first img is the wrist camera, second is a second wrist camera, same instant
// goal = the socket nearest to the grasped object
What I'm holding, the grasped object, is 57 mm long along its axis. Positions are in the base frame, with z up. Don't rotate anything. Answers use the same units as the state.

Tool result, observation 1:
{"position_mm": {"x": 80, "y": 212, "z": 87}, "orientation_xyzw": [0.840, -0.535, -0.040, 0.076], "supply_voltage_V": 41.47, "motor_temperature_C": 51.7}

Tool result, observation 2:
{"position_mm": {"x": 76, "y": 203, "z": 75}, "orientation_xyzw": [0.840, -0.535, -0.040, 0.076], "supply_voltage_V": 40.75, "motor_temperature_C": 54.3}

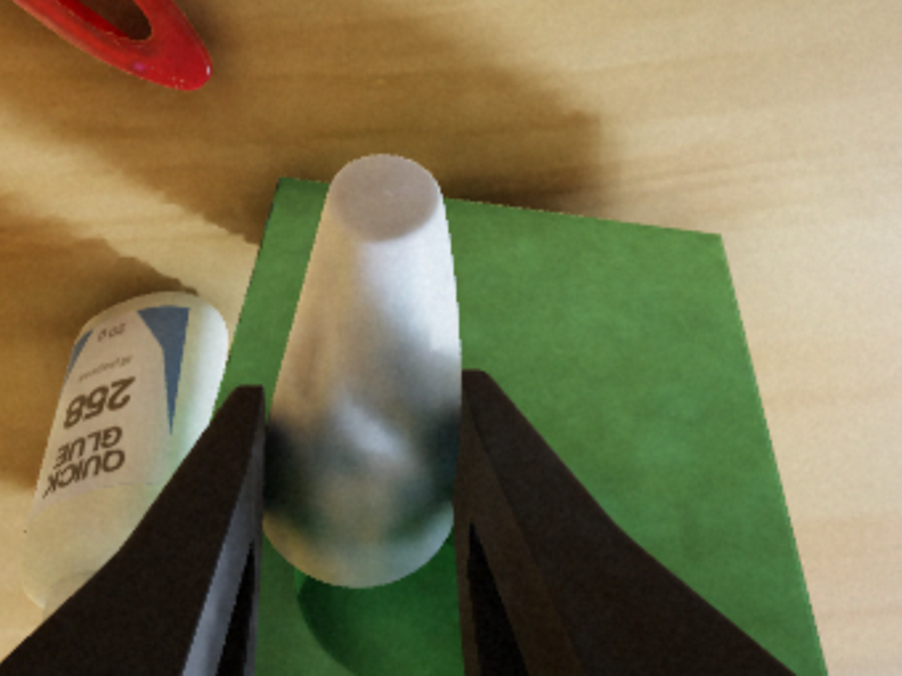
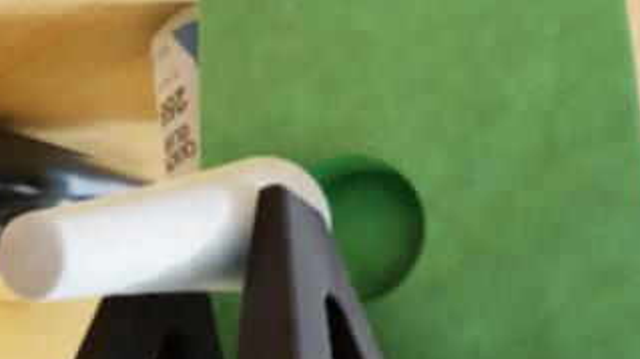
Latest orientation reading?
[0.840, -0.535, -0.040, 0.076]
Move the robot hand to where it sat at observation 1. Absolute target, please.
{"x": 80, "y": 212, "z": 87}
